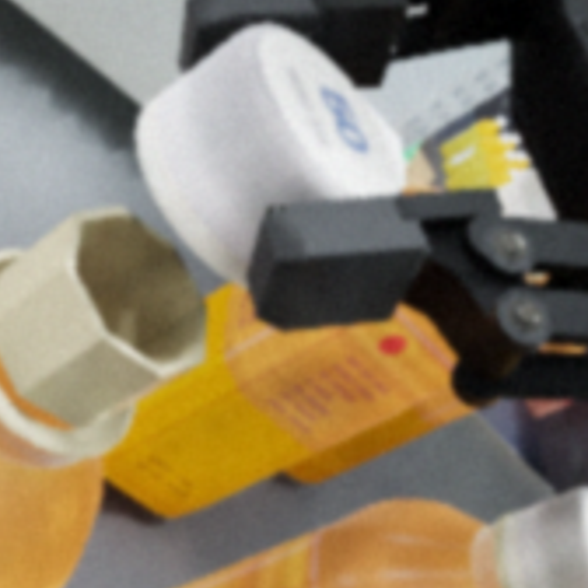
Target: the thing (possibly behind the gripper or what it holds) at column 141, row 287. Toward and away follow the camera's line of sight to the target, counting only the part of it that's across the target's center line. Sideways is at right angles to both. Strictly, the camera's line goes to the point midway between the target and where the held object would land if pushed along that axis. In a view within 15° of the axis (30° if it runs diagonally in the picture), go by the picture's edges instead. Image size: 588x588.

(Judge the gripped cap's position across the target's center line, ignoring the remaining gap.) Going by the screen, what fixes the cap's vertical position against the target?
Bring it lower
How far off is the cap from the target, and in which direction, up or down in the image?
4.4 mm up
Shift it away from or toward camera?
Toward
